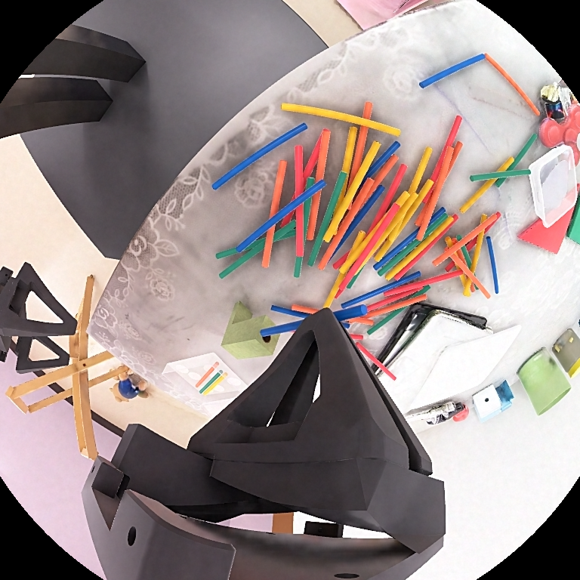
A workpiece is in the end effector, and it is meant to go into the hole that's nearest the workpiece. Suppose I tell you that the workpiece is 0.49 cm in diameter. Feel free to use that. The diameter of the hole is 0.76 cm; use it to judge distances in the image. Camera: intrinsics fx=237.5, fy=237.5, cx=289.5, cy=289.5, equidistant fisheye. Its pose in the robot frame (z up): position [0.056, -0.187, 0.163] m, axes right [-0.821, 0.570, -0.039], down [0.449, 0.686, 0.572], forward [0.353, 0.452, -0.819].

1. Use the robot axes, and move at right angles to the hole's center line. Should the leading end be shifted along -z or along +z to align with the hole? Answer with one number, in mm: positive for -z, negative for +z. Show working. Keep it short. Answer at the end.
Move down in the image ≈ 3.0 mm, along [0.19, 0.71, 0.67]
Move farther from the camera ≈ 6.1 mm, along [-0.20, 0.70, -0.68]
z: 3.0 × 0.67 + 6.1 × -0.68 = -2.1 mm
So: 2.1
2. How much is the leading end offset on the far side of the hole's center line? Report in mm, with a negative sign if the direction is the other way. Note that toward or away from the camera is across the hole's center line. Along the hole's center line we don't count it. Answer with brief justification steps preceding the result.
Leading end at (262, 332), hole at (266, 336)
Gap along the axis ≈ 3.3 mm
Pushed straight in, it lands at (259, 333)
Its miss has a component of 6.5 px closer to the camera
Scale that way ≈ 1.05 px/mm
Offset = 6.5 / 1.05 = 6.2 mm
So: -6.2
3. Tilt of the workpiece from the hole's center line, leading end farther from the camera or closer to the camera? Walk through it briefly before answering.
Leading end at (262, 332)
50 mm back along its center line: (321, 320)
If it were straight, that would be at (332, 316)
The difference has a component of 9.6 px closer to the camera
At about 0.94 px/mm, that's 9.6 / 0.94 = 10.2 mm
Its rear end leans asin(10.2 / 50) = 12° that way, so its leading end points farther from the camera
So: farther
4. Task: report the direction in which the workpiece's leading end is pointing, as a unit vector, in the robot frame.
[0.90, 0.13, -0.42]
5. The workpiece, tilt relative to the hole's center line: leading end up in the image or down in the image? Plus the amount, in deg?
1 degree up
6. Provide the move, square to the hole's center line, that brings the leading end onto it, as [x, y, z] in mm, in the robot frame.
[-0.6, 6.5, -2.2]
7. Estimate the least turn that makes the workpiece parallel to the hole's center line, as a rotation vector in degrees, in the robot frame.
[-2, -9, -7]
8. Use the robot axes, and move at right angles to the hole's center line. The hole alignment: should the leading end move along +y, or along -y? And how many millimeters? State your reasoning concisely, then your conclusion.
Move down in the image ≈ 3.0 mm, along [0.19, 0.71, 0.67]
Move farther from the camera ≈ 6.1 mm, along [-0.20, 0.70, -0.68]
y: 3.0 × 0.71 + 6.1 × 0.7 = 6.4 mm
So: 6.4 mm +y
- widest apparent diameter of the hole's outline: 11 px
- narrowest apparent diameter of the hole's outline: 8 px
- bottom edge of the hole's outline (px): (267, 342)
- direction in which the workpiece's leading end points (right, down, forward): [-0.64, 0.26, 0.72]
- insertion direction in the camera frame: [-0.78, 0.27, 0.57]
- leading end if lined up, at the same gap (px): (270, 336)
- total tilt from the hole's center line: 12 degrees
